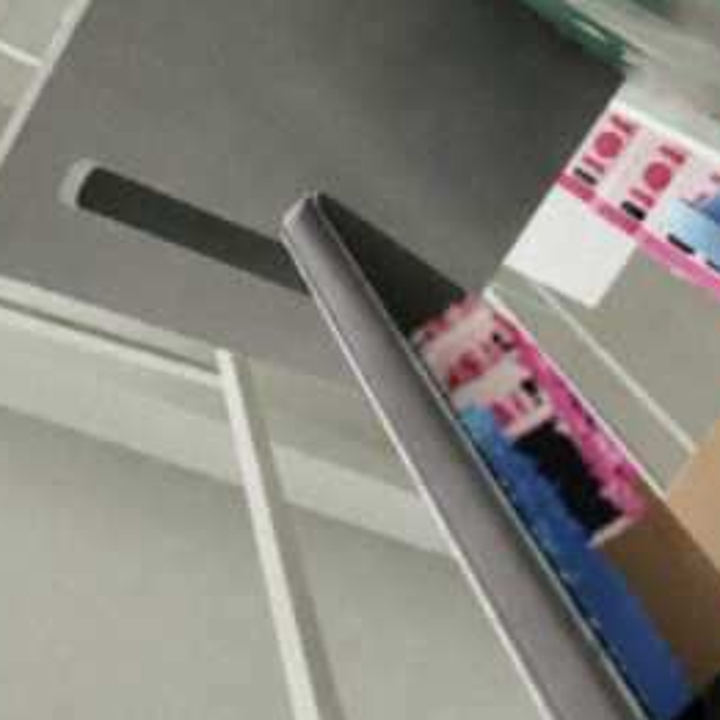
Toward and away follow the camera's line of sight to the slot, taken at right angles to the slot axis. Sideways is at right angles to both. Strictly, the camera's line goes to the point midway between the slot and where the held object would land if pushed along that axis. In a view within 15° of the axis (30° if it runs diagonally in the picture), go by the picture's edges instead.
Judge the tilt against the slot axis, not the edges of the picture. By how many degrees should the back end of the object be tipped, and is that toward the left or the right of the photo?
2°, toward the left.

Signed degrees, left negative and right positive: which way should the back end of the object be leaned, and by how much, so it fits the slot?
-2°

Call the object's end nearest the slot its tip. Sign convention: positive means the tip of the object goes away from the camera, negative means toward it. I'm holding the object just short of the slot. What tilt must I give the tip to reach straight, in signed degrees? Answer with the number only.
12

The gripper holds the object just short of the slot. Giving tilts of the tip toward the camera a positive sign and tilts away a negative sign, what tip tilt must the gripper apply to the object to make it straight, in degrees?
-12°

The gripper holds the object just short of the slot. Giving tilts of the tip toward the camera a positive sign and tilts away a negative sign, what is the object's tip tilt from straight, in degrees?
+12°

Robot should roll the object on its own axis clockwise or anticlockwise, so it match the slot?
anticlockwise

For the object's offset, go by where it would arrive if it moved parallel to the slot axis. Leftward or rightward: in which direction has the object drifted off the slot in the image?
Rightward

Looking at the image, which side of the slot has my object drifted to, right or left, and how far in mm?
Right, 27 mm
